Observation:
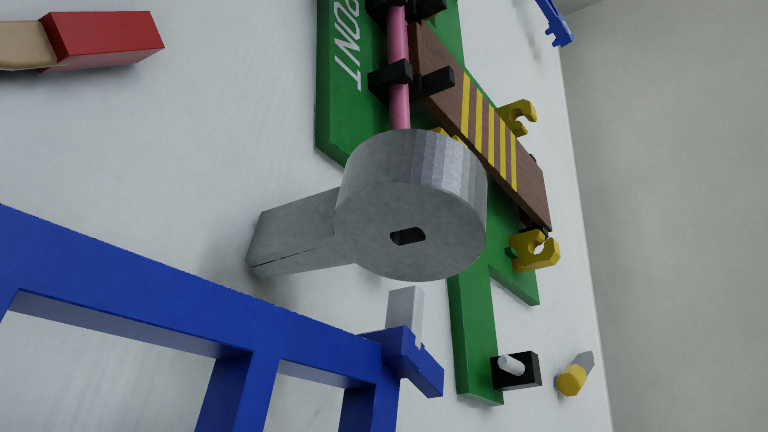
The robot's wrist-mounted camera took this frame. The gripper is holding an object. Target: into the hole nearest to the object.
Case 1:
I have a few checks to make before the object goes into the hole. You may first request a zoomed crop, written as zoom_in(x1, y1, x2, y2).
zoom_in(300, 180, 540, 420)
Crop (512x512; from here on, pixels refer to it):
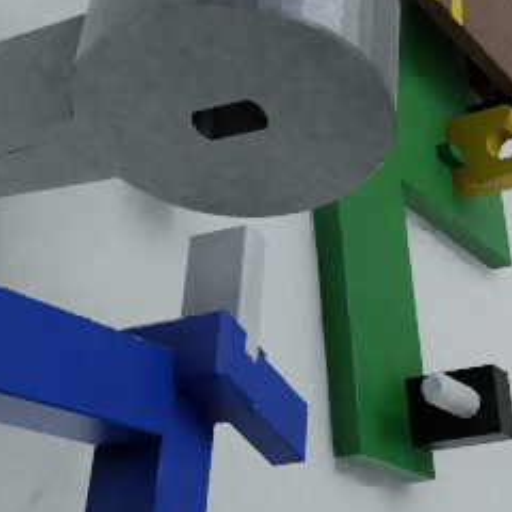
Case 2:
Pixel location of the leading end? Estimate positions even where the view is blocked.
(228, 240)
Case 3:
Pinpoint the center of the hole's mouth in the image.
(229, 120)
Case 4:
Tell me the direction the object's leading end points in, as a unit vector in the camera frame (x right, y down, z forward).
[0.11, -0.76, 0.64]
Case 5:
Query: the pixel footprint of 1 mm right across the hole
6.9
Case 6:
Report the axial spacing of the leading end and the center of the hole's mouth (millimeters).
20.1
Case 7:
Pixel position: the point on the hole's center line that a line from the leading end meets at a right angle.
(214, 232)
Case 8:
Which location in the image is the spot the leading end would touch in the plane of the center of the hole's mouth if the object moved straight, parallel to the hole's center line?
(242, 128)
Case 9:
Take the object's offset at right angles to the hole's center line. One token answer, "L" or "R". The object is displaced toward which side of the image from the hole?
R
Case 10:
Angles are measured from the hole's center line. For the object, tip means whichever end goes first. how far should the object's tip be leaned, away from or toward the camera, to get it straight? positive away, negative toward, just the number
+2°
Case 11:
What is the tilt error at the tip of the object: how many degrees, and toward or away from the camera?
2° toward the camera
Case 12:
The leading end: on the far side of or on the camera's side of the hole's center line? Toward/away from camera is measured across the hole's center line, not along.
far side
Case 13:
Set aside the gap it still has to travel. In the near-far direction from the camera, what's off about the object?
It's too far from the camera.
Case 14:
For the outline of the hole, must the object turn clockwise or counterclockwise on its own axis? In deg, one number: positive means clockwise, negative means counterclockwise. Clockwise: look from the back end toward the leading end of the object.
2
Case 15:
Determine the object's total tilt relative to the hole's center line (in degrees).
3
